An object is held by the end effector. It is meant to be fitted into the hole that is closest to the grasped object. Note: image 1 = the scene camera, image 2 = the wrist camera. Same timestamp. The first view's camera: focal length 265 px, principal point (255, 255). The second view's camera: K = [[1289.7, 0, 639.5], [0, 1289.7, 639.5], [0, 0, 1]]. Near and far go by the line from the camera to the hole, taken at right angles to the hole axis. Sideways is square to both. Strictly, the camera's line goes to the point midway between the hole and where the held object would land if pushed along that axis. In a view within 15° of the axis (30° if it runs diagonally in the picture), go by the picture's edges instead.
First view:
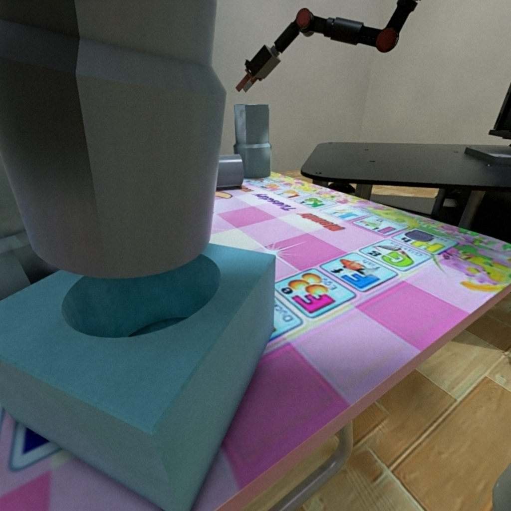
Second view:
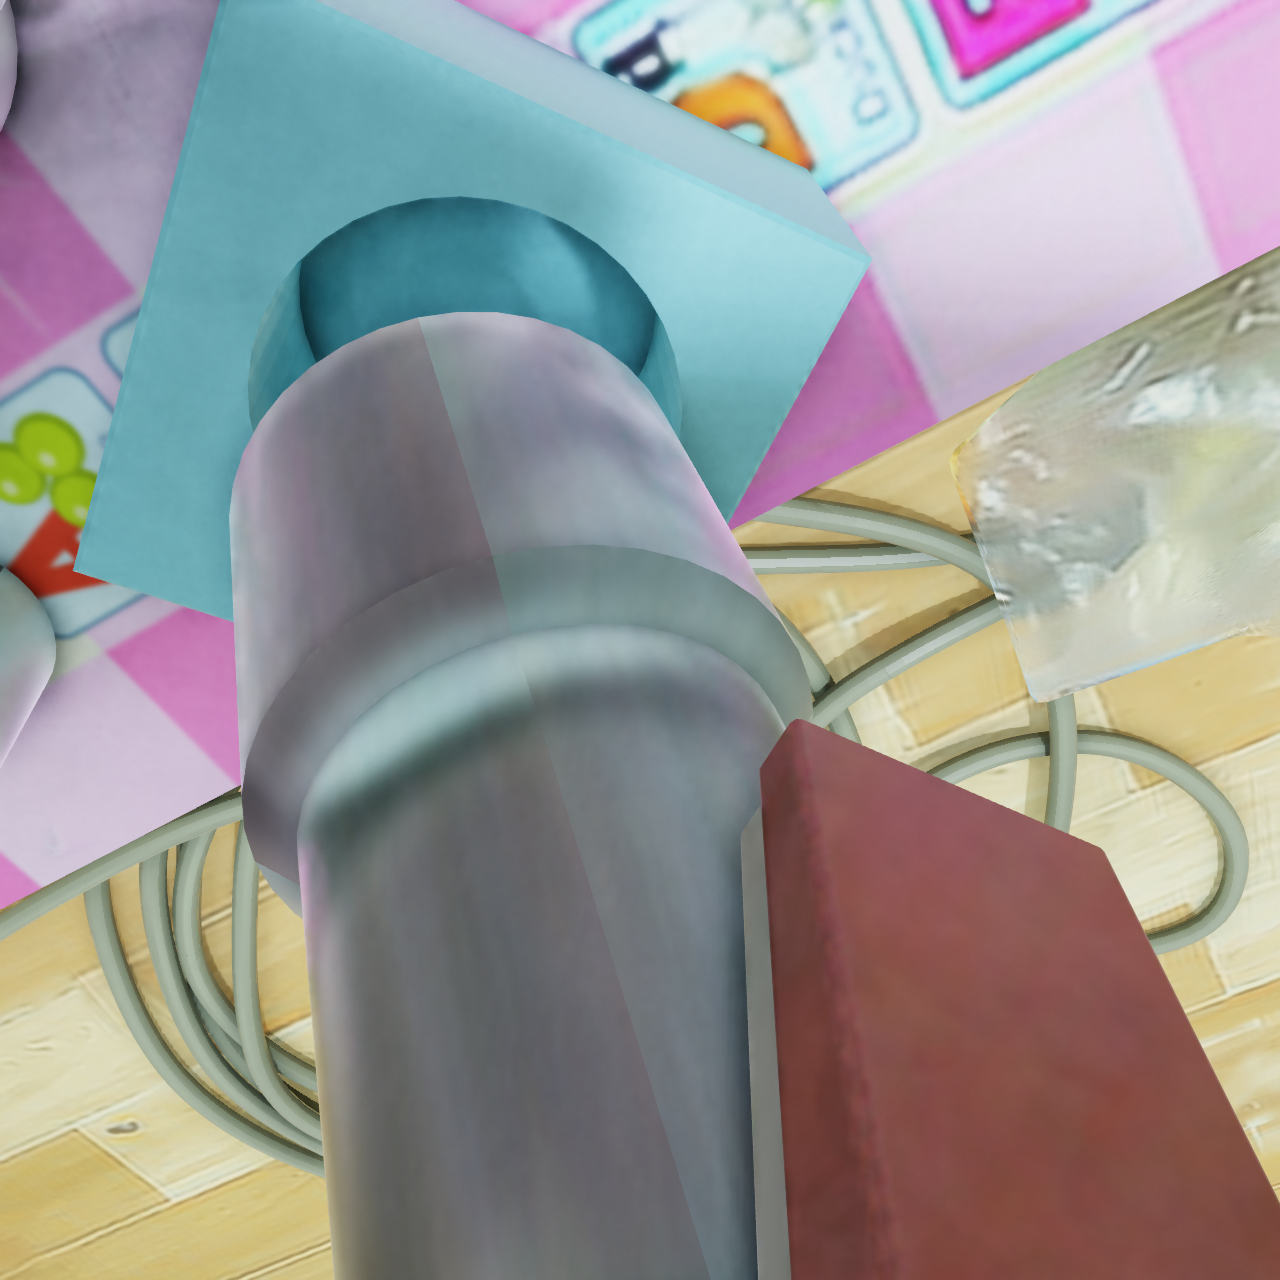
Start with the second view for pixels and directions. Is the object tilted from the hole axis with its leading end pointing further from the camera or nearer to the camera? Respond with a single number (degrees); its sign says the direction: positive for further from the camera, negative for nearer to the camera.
-4
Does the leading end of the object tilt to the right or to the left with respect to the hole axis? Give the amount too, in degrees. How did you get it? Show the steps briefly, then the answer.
Leading end at (465, 523)
50 mm back along its center line: (582, 920)
If it were straight, that would be at (431, 883)
The difference has a component of 156.8 px to the right
At about 14.93 px/mm, that's 156.8 / 14.93 = 10.5 mm
Its back end leans asin(10.5 / 50) = 12° that way, so its leading end points to the left
So: left, 12°
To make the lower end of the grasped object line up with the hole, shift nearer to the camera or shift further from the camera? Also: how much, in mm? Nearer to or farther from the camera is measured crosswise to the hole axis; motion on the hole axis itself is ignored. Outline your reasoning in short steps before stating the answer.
The second view: leading end at (465, 523), hole at (468, 416)
The first view: leading end at (131, 226), hole at (147, 282)
Let g be the gap along the axis, d the offset away from the second view's camera, and s the offset to the right in the second view
s ≈ 0.8 mm
In the second view it looks 10.3 mm out along the axis: 0.4 g + 0.92 d - 0.01 s = 10.3
In the first view it looks 16.3 mm out along the axis: 0.85 g - 0.44 d - 0.29 s = 16.3
Solving: g = 20.6 mm, d = 2.2 mm
So: nearer, 2.2 mm
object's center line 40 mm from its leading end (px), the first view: (115, 47)
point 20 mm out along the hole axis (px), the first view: (133, 225)
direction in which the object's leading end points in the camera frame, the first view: [-0.19, 0.81, 0.56]
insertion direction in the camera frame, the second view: [-0.07, -0.55, 0.84]
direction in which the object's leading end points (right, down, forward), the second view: [-0.26, -0.61, 0.74]
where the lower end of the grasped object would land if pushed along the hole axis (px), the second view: (474, 436)
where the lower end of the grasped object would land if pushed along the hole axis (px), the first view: (146, 286)
